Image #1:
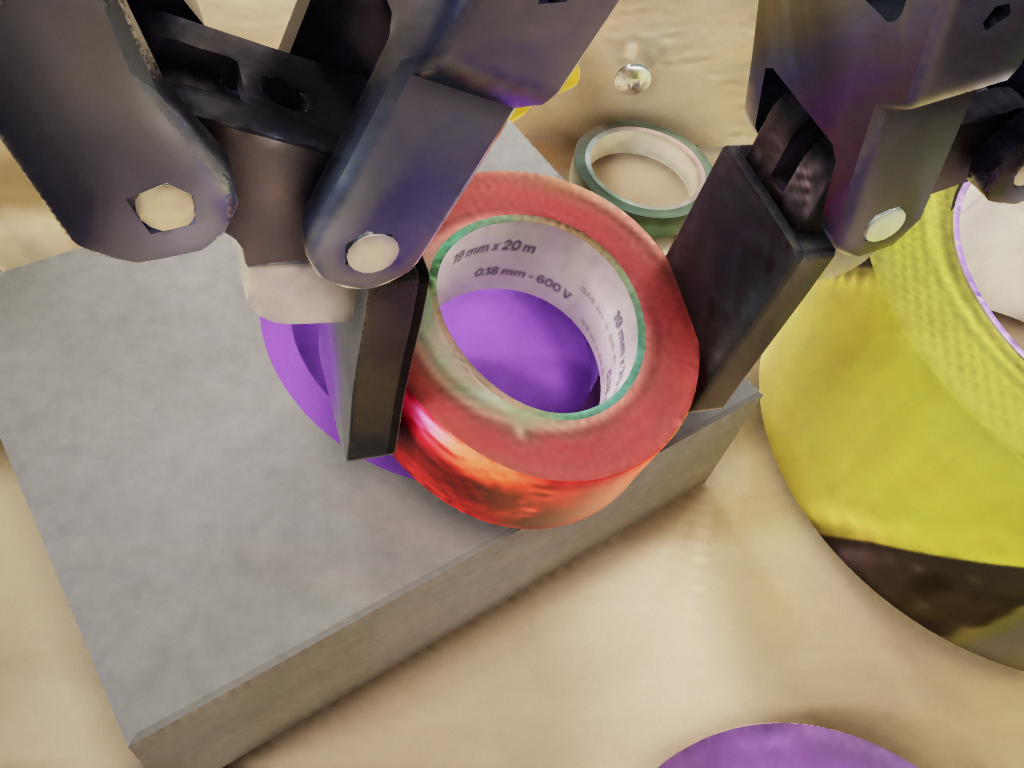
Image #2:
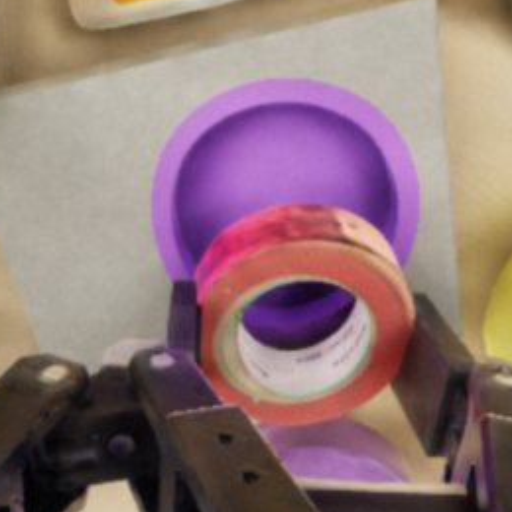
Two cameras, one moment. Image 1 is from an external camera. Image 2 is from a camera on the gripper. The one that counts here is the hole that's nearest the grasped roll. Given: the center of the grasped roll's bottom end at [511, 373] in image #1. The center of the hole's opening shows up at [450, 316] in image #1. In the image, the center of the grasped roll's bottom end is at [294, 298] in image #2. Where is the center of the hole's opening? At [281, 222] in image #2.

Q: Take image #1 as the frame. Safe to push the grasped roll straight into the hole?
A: Not yet. Tilt the grasped roll's tail end 8° left and 6° away from the camera, pivoting on its leading end. Move the grasped roll 11.7 mm left and 13.7 mm away from the camera. Then push it straight in.

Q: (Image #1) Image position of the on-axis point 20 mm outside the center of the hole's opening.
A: [461, 234]

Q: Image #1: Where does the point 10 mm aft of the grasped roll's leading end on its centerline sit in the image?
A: [528, 342]

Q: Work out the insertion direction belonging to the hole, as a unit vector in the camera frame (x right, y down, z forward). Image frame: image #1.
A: [-0.15, 0.58, 0.80]

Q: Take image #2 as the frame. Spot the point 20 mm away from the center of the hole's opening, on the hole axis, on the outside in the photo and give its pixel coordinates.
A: [284, 253]

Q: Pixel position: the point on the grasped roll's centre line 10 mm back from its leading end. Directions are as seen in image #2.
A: [298, 322]

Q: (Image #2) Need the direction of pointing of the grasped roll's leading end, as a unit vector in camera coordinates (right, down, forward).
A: [0.00, -0.58, 0.81]

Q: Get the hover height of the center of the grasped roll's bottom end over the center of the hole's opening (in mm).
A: 5.3 mm

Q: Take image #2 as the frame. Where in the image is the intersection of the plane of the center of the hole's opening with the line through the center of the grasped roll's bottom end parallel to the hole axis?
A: [293, 289]

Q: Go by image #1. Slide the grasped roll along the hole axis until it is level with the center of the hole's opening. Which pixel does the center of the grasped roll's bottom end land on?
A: [506, 392]

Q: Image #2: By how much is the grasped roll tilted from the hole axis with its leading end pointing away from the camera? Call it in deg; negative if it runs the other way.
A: -9

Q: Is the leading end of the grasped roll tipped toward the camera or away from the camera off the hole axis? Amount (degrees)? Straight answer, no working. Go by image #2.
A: Toward, 9°
